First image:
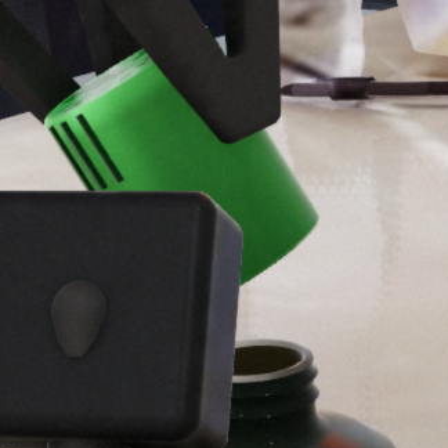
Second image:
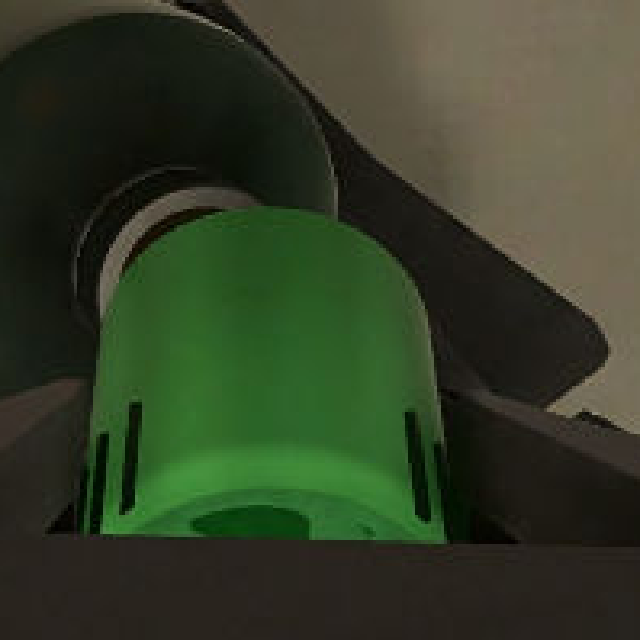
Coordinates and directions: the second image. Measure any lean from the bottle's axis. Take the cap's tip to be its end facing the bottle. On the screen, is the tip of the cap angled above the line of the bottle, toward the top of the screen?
Yes
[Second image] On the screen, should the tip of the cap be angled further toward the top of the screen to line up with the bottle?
No
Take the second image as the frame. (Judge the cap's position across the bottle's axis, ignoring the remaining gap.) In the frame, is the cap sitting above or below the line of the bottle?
Below
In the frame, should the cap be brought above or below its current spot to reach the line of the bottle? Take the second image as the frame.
Above
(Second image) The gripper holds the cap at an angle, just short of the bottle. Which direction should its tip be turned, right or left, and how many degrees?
Left, 21 degrees
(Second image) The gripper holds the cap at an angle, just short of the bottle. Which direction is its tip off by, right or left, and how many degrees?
Right, 21 degrees
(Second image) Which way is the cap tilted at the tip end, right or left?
Right
